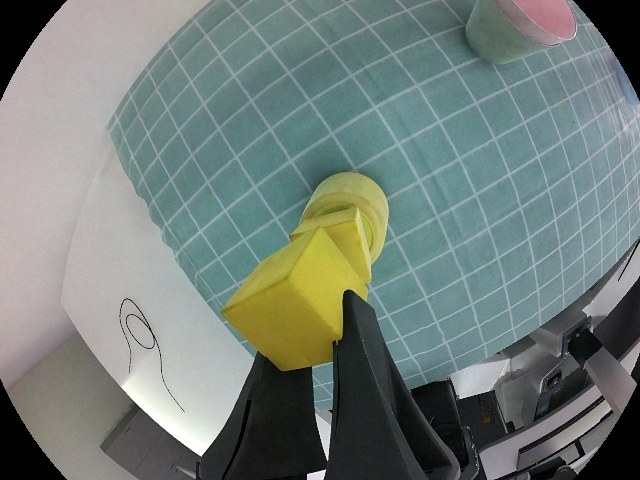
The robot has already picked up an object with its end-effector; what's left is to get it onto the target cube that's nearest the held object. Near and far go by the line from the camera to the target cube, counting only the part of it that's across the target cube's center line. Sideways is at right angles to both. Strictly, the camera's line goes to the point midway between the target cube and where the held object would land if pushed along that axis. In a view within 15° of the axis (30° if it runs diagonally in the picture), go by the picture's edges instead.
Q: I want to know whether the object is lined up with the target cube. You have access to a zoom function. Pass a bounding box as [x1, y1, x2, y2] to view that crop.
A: [210, 190, 410, 390]
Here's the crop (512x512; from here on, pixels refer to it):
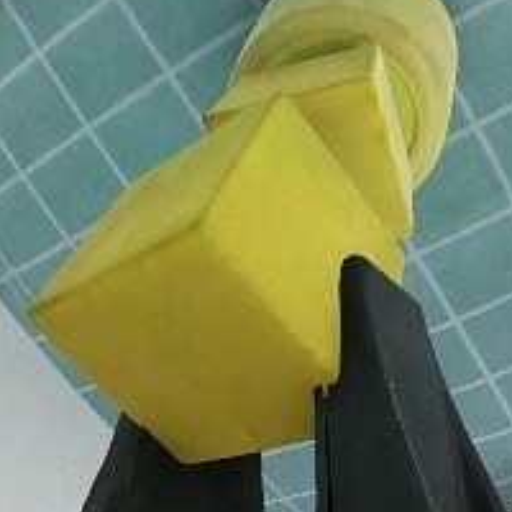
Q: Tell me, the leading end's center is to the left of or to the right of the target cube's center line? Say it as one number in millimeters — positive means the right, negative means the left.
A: -4.7
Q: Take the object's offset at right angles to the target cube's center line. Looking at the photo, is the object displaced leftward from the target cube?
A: Yes
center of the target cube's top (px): (308, 179)
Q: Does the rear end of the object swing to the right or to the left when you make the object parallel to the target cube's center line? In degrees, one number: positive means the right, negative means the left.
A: 0
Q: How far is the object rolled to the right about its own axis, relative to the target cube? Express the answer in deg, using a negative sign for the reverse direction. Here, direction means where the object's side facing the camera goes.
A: -18
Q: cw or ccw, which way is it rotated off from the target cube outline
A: ccw
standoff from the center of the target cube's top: 20.6 mm
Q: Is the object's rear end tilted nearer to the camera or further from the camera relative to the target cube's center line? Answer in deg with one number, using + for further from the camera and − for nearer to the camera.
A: 9
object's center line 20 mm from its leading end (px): (225, 298)
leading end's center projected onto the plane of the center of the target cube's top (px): (284, 172)
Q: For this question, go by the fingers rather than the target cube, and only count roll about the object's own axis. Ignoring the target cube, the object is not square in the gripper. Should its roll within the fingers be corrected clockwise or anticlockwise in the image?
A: Clockwise
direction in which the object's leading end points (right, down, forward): [0.24, -0.44, 0.86]
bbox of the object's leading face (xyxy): [129, 86, 406, 318]
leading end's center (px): (262, 218)
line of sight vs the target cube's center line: 24°
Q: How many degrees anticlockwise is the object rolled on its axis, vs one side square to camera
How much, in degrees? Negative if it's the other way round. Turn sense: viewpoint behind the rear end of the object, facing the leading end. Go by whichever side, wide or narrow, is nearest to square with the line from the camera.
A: -32
